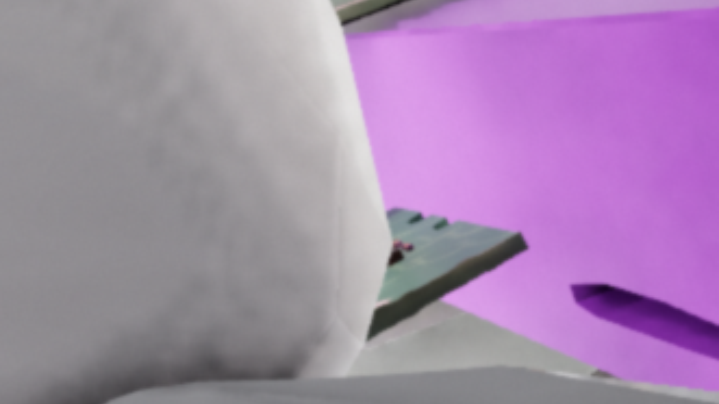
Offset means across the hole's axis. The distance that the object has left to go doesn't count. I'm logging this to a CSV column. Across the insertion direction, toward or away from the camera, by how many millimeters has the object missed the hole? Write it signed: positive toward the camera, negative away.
-3.5

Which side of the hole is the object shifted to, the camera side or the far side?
The far side, 3.5 mm.

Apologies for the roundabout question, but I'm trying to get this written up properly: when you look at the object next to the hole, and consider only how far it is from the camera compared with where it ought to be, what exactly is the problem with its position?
It's too far from the camera

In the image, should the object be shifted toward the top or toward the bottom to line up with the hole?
Toward the bottom

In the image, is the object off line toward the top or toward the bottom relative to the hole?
Toward the top

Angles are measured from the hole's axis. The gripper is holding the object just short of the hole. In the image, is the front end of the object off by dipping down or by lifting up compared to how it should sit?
up

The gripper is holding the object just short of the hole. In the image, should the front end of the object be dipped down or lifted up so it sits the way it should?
down
